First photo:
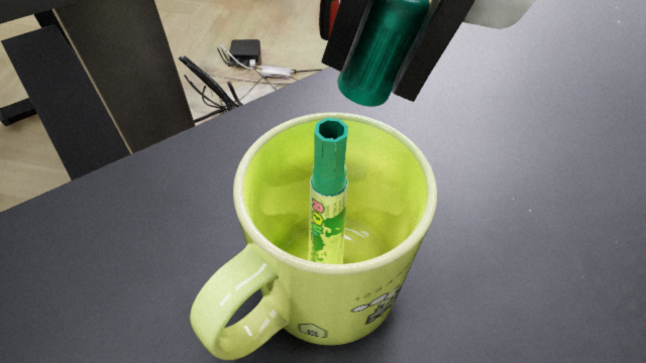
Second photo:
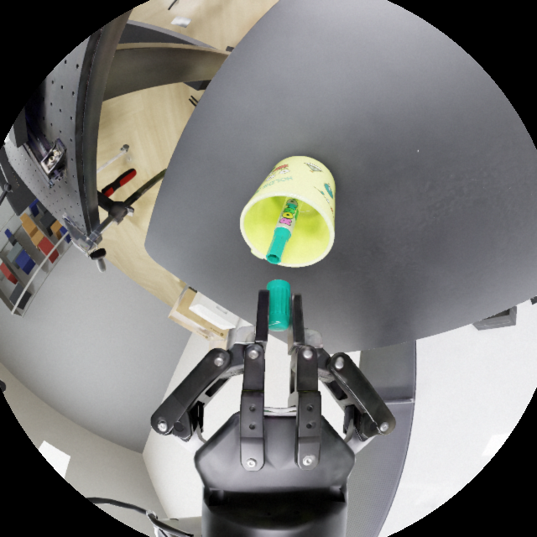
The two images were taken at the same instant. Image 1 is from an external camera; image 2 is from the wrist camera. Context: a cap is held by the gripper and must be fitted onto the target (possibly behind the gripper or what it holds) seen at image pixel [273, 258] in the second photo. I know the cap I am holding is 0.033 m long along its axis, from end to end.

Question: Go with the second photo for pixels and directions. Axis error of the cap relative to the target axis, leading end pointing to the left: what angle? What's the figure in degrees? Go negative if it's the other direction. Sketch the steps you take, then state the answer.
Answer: Leading end at (278, 286)
30 mm back along its center line: (277, 324)
If it were straight, that would be at (266, 323)
The difference has a component of 10.6 px to the right
At about 1.54 px/mm, that's 10.6 / 1.54 = 6.9 mm
Its rear end leans asin(6.9 / 30) = 13° that way, so its leading end points to the left
So: 13
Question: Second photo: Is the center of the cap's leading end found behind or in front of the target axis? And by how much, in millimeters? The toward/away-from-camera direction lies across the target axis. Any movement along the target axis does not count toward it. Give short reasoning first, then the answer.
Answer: The second photo: leading end at (278, 286), target at (273, 258)
The first photo: leading end at (362, 87), target at (331, 129)
Let g be the gap along the axis, d the offset away from the second photo's camera, and s the offset to the right in the second photo
s ≈ 10.2 mm
In the second photo it looks 17.7 mm out along the axis: 0.77 g + 0.64 d - 0.03 s = 17.7
In the first photo it looks 13.6 mm out along the axis: 0.71 g - 0.65 d - 0.26 s = 13.6
Solving: g = 23.1 mm, d = 0.3 mm
So: 0.3 mm behind
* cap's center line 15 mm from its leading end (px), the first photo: (379, 48)
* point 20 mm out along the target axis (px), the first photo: (333, 85)
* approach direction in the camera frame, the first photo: [-0.02, 0.62, 0.79]
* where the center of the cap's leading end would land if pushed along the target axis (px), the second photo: (285, 263)
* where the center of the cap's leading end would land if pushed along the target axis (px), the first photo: (356, 138)
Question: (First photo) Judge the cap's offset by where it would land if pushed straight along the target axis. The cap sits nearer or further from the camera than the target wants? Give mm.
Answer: Nearer, 3.7 mm.
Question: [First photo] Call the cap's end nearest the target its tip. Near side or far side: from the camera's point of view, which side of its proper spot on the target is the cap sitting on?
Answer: Near side
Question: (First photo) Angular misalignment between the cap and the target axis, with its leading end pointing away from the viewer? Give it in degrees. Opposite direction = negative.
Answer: 2
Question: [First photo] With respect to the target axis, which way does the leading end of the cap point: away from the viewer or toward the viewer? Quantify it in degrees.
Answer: 2° away
